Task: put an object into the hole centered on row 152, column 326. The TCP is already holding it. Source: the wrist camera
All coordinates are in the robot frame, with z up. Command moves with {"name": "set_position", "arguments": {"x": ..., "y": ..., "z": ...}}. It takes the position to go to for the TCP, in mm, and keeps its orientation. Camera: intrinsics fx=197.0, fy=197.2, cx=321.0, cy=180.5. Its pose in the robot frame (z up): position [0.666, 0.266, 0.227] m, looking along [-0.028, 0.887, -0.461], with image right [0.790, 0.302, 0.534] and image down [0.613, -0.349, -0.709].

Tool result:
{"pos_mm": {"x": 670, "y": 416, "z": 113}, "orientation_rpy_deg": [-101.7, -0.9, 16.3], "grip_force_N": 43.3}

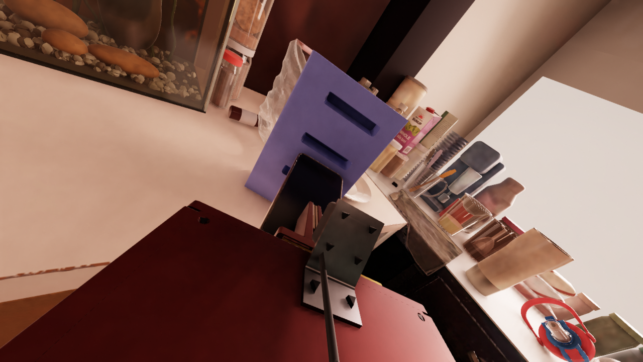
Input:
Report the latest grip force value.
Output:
43.3 N

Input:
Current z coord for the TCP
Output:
113
